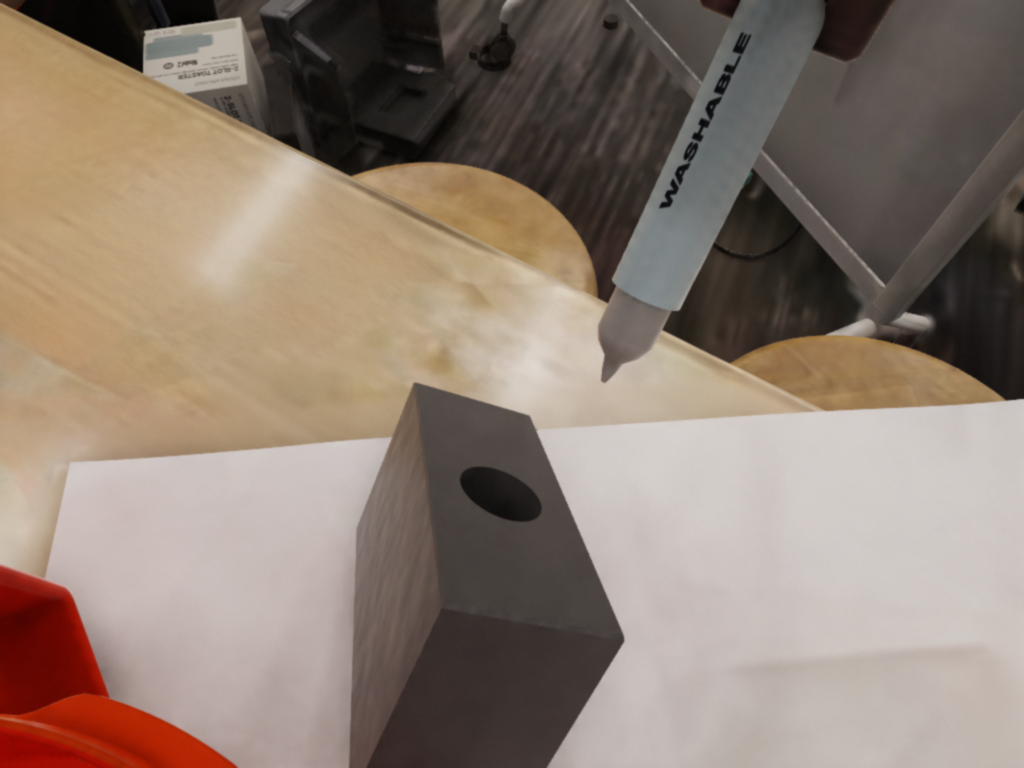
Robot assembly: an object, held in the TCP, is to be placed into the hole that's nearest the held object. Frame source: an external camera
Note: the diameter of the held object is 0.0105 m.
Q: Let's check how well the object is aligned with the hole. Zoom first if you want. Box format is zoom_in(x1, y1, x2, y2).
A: zoom_in(290, 140, 890, 740)
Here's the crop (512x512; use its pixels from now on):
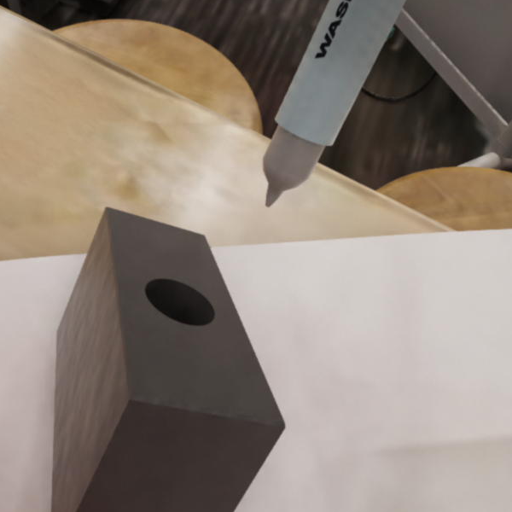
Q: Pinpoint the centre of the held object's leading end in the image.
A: [267, 206]
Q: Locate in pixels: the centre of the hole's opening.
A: [180, 301]
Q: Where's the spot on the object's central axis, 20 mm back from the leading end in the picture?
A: [317, 102]
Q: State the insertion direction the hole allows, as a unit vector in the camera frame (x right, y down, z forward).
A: [-0.39, 0.85, 0.35]
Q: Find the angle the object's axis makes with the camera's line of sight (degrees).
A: 70
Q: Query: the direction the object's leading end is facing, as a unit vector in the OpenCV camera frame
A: [-0.36, 0.85, 0.40]
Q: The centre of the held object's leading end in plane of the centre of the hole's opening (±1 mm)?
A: no
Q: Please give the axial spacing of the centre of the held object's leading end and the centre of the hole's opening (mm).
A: 29
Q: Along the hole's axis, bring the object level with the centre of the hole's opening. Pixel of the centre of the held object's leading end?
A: [203, 332]
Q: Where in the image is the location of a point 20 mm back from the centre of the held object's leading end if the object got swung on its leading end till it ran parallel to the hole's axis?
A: [319, 102]
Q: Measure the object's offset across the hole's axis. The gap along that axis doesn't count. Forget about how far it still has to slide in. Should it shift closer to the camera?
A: No
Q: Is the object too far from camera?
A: No
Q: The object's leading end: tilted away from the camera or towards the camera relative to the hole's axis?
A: away
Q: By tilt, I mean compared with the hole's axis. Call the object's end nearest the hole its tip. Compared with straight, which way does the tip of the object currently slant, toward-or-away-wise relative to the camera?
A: Away from the camera
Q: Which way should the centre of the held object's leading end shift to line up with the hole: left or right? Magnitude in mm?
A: 7 mm left
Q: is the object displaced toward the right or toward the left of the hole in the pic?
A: toward the right
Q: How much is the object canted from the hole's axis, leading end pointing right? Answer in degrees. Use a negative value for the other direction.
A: 1
